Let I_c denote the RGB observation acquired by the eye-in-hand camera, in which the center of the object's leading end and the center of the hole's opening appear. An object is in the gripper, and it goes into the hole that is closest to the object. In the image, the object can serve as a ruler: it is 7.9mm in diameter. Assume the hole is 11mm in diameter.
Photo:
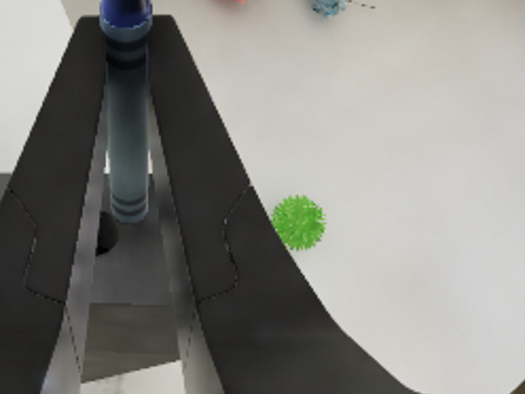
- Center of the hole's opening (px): (94, 232)
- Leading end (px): (129, 210)
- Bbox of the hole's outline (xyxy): [69, 209, 119, 255]
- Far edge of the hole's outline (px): (92, 209)
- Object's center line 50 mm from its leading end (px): (127, 86)
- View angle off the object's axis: 25 degrees
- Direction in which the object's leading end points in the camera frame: [0.04, 0.45, 0.89]
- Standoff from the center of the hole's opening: 5 mm
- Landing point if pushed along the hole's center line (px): (129, 220)
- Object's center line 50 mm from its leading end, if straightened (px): (126, 86)
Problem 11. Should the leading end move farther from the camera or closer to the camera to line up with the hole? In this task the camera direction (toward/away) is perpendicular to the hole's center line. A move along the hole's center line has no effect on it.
Closer
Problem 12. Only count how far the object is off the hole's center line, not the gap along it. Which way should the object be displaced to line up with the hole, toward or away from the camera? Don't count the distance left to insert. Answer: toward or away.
toward
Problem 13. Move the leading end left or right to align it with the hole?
Left
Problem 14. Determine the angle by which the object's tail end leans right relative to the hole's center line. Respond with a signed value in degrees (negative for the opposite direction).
0
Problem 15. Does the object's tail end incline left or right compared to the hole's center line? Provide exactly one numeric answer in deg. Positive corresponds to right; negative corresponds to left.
0
